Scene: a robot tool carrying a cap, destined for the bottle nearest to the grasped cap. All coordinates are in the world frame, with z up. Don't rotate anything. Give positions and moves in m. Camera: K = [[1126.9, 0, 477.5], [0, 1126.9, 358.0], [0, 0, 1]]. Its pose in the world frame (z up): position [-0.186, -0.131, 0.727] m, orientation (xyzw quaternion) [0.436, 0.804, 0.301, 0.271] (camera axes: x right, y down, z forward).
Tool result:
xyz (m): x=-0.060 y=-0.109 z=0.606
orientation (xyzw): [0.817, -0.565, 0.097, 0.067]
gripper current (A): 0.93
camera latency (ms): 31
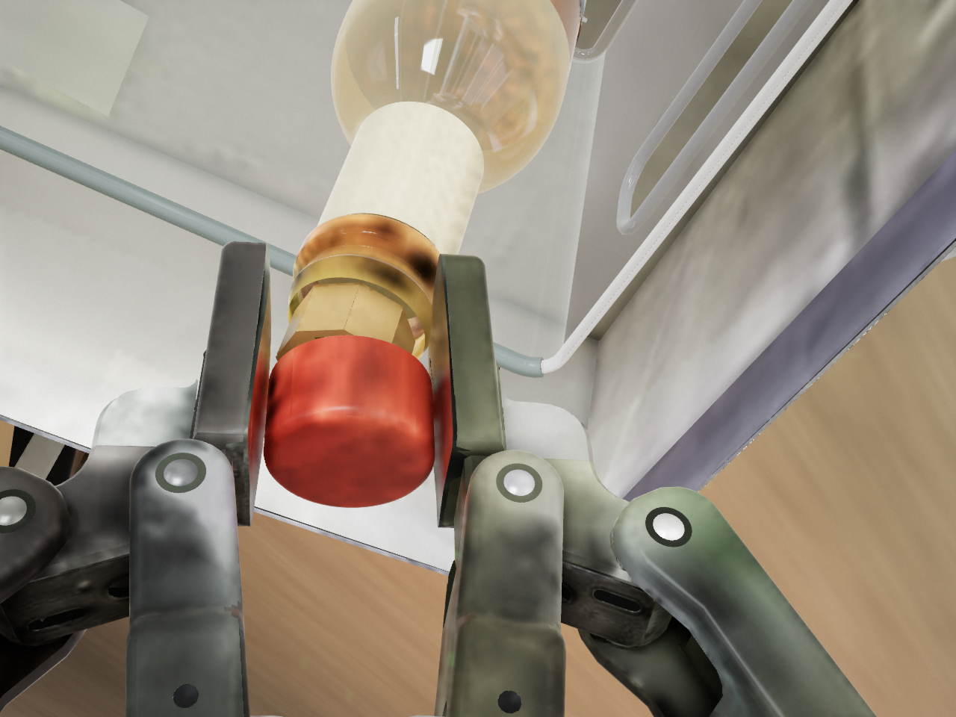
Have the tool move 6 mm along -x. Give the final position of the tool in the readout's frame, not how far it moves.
x=-0.066 y=-0.109 z=0.606

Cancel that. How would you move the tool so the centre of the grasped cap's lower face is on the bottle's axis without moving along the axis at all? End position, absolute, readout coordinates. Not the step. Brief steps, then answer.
Now at x=-0.060 y=-0.109 z=0.606
Move by x=0.003 y=-0.002 z=0.000
x: -0.060 + 0.003 = -0.057
y: -0.109 - 0.002 = -0.111
z: 0.606 + 0.000 = 0.606
Answer: x=-0.057 y=-0.111 z=0.606
